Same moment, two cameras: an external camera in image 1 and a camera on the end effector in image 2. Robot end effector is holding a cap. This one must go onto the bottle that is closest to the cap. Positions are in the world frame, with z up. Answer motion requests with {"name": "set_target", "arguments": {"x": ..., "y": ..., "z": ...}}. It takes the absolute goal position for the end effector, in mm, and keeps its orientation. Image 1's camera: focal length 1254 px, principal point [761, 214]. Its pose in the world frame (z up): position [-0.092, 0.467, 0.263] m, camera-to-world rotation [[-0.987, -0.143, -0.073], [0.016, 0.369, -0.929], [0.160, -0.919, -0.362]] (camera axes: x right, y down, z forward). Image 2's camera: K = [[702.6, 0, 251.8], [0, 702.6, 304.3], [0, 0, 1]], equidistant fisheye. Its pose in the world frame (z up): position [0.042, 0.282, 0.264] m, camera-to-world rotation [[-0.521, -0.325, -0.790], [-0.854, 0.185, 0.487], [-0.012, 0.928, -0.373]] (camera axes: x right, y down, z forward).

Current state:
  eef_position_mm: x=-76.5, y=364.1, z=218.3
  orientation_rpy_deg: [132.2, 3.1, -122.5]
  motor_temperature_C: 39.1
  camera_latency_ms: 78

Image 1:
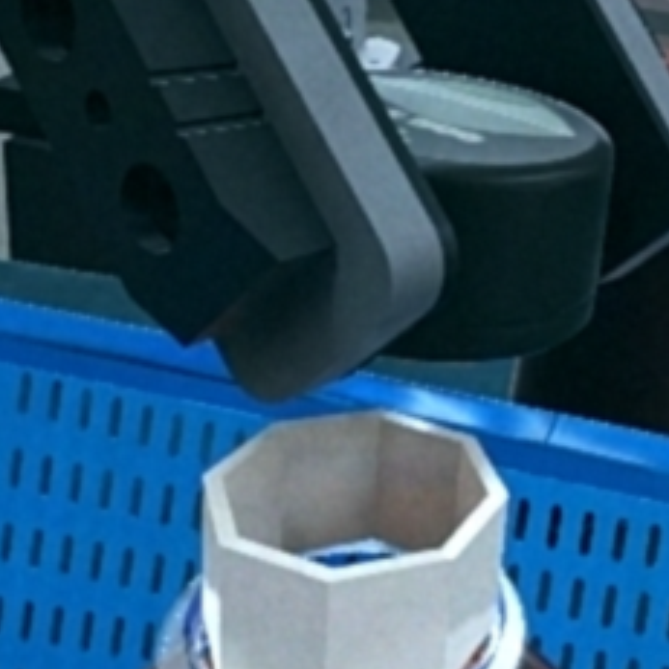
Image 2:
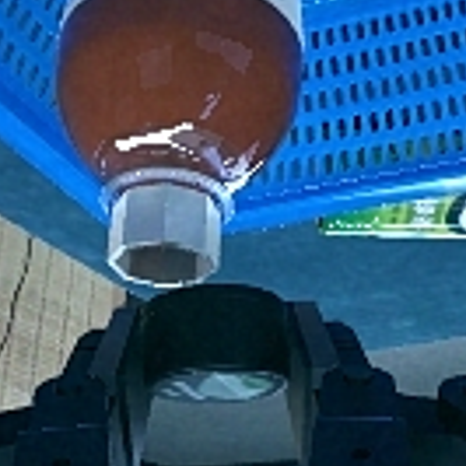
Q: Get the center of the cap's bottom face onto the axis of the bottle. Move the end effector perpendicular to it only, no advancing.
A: {"name": "set_target", "arguments": {"x": -74.7, "y": 377.5, "z": 218.3}}
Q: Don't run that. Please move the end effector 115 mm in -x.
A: {"name": "set_target", "arguments": {"x": -191.5, "y": 364.1, "z": 218.3}}
